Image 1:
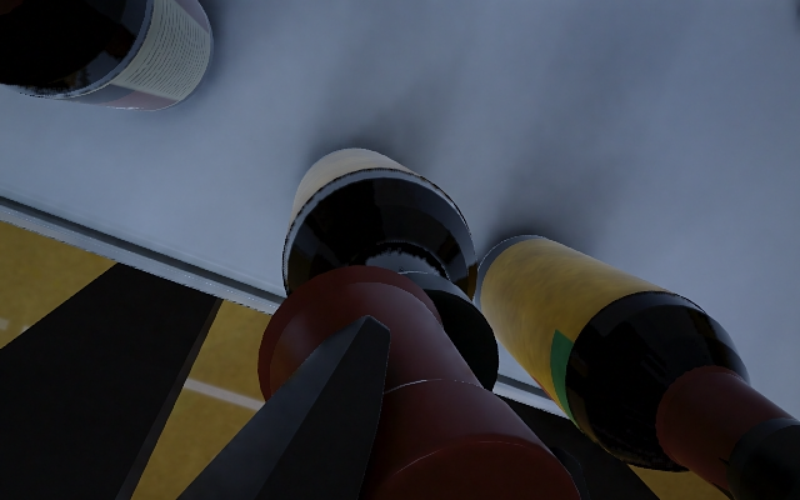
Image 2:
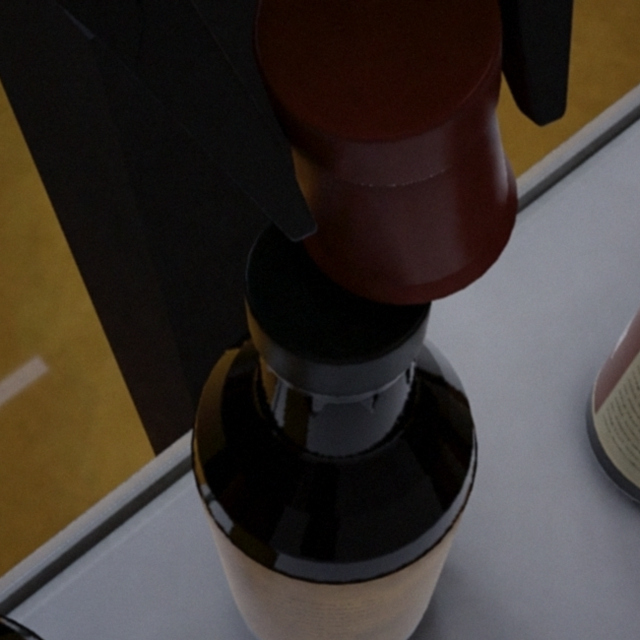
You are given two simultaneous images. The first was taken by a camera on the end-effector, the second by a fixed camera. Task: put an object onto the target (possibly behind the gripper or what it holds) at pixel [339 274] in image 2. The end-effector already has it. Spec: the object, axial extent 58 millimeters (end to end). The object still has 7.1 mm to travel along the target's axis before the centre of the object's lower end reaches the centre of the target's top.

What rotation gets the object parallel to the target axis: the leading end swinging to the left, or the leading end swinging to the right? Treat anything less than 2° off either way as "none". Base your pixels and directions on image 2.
left
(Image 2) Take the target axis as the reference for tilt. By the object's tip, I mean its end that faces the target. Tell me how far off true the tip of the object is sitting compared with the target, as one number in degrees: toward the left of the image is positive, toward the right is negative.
-7°
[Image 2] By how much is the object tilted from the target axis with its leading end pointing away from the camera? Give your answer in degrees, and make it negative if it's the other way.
+7
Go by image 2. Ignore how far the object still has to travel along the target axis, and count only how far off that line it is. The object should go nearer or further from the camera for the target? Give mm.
Nearer, 12.2 mm.
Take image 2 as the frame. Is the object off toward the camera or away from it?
away
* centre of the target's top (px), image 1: (424, 367)
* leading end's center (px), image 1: (355, 359)
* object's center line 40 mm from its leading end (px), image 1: (422, 474)
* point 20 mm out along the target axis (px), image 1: (443, 406)
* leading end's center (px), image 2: (405, 199)
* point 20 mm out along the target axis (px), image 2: (341, 221)
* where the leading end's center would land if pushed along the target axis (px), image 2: (403, 218)
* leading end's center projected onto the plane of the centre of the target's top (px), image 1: (353, 347)
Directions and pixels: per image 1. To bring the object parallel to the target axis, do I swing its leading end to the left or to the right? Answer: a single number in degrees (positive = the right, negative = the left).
+8
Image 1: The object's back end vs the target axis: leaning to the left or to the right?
right
